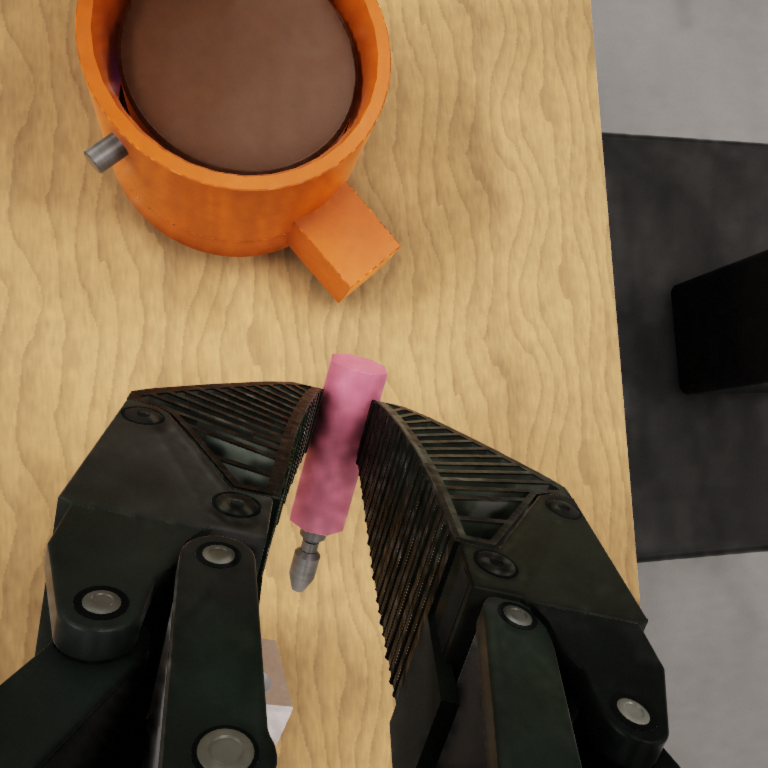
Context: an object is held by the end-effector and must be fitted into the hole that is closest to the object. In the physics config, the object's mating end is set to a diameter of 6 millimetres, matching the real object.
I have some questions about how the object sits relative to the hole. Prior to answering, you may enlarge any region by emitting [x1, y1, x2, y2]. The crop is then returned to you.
[180, 400, 490, 710]
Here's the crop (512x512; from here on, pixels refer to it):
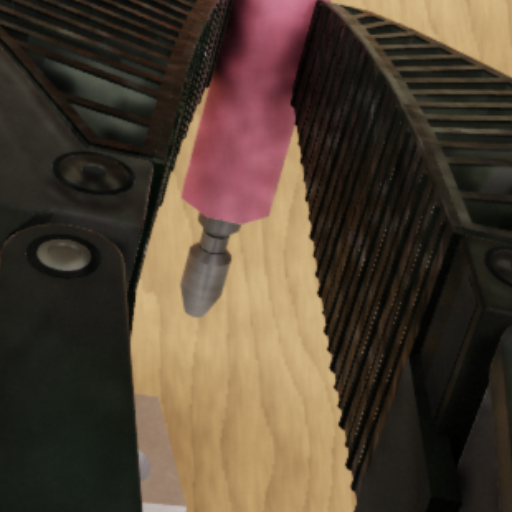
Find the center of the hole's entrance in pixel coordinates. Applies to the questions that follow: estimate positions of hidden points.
(124, 462)
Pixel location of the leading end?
(194, 312)
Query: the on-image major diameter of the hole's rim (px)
55
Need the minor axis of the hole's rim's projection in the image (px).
37
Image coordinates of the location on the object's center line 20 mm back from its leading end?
(228, 187)
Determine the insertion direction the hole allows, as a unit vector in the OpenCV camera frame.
[-0.39, 0.89, 0.23]
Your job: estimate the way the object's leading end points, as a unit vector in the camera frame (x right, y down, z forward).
[-0.26, 0.93, 0.27]
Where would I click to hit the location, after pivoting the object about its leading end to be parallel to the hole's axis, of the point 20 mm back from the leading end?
(247, 191)
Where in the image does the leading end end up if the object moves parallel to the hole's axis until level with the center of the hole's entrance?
(124, 473)
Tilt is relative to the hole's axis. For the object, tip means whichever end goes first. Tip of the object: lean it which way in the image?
Left
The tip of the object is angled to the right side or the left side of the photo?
It is angled to the right side.
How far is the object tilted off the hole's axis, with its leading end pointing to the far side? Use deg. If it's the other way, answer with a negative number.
2.4
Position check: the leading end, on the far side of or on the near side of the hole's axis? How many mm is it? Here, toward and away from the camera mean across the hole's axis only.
2.3 mm to the near side
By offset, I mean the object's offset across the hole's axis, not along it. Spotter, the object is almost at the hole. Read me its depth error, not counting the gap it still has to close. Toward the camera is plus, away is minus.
+2.3 mm
